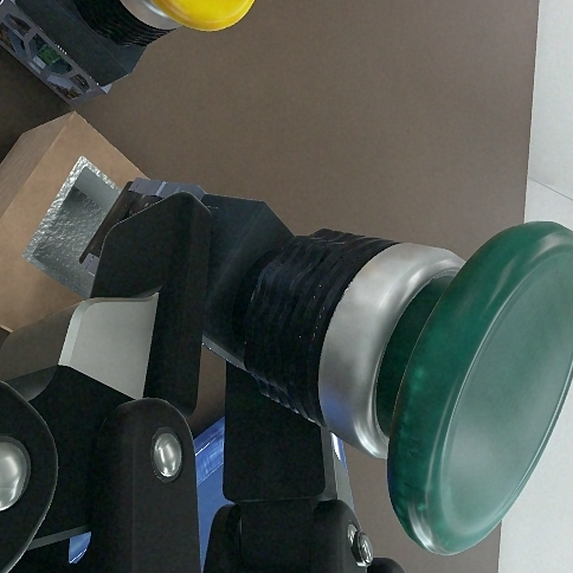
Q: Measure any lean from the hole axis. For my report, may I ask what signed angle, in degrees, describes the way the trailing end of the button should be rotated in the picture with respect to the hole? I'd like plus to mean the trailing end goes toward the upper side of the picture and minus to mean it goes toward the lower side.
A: +8°
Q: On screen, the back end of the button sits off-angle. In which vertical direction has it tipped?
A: Down
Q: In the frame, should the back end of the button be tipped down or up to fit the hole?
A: up
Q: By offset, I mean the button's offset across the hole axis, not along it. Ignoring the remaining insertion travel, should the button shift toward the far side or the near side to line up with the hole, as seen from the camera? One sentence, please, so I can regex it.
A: It should shift toward the near side.
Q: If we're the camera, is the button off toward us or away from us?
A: away from us
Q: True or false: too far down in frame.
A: True
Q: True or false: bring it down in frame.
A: False
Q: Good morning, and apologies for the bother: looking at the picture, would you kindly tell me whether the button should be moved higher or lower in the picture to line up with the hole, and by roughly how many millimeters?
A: Higher, by 1.0 mm
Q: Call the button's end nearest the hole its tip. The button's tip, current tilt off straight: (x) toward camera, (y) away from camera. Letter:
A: y
